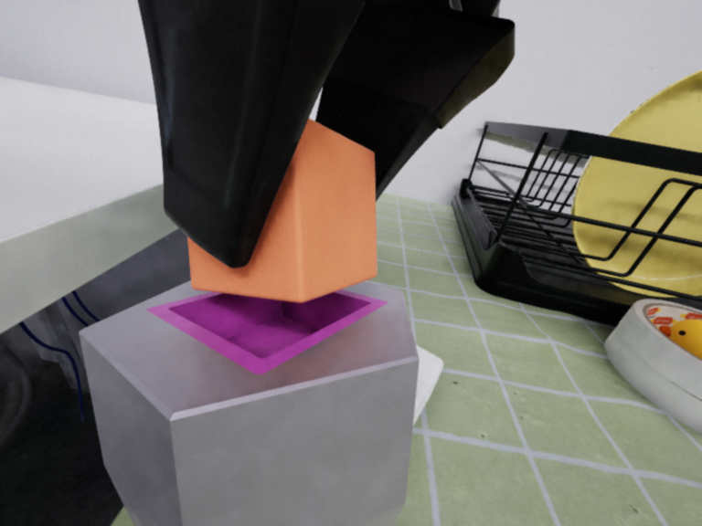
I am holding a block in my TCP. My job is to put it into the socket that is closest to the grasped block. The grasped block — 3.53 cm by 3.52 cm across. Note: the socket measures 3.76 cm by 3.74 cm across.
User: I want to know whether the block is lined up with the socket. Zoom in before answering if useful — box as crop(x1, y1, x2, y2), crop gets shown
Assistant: crop(30, 20, 450, 440)
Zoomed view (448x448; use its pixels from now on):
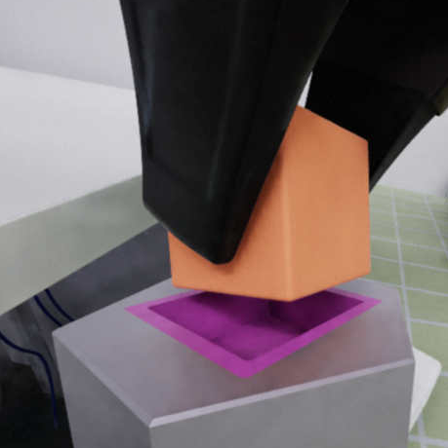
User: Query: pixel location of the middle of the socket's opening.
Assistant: (261, 304)
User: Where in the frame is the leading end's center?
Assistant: (279, 280)
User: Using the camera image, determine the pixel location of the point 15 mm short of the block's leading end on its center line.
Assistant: (276, 221)
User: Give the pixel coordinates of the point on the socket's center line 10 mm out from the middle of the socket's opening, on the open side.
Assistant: (260, 265)
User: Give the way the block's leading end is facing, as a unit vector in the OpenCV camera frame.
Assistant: [0.02, 0.99, 0.11]
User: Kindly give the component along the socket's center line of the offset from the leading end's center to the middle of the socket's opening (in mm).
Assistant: 5.5
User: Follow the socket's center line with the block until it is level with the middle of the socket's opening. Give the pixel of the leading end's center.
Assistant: (279, 301)
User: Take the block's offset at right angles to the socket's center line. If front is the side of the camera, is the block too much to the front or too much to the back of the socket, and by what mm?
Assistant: Too much to the back, 1.5 mm.
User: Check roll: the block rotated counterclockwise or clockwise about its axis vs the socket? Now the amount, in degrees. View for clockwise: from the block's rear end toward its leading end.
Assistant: 6° counterclockwise
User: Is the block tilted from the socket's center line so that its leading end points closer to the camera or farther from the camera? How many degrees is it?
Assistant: 8° closer
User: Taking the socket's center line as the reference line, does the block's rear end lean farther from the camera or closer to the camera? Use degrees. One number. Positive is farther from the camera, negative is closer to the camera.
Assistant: +8
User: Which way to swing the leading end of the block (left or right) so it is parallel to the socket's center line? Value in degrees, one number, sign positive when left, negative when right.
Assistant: +2
